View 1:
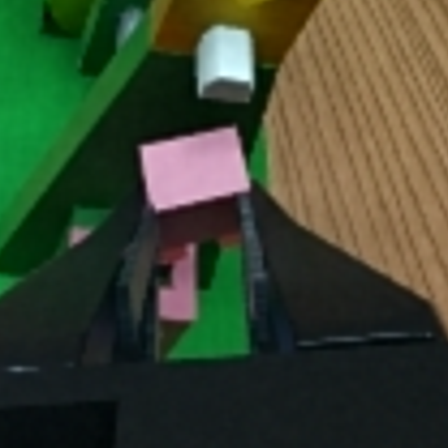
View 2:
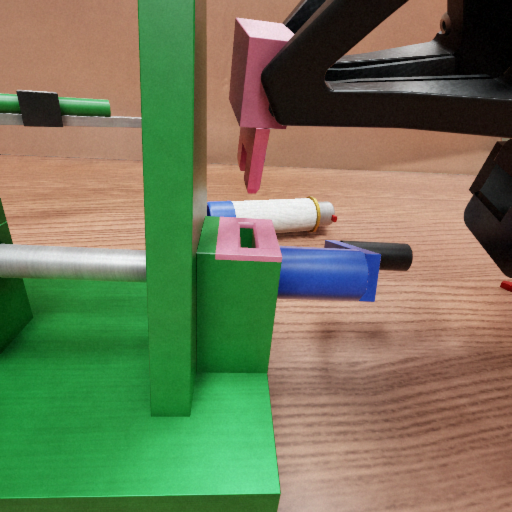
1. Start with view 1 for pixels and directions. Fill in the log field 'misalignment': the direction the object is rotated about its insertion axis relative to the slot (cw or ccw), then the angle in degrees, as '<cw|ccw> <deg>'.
ccw 11

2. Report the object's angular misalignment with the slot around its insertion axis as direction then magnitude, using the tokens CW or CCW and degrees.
CCW 11

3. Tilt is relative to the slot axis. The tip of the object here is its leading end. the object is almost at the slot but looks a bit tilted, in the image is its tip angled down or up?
its tip is angled up.

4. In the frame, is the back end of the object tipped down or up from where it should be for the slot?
down

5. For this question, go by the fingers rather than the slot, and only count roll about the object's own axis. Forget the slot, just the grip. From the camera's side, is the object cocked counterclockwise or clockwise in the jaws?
counterclockwise

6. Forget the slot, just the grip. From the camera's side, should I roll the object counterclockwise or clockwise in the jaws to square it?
clockwise

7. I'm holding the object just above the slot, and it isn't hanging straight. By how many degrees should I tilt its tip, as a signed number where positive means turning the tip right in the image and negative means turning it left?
-18°

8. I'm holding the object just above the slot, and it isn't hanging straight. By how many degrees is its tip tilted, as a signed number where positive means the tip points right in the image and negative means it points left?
18°

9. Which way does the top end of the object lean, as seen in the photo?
Left

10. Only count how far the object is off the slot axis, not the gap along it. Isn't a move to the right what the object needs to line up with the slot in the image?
No

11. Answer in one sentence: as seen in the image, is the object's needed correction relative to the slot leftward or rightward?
Its needed correction is leftward.
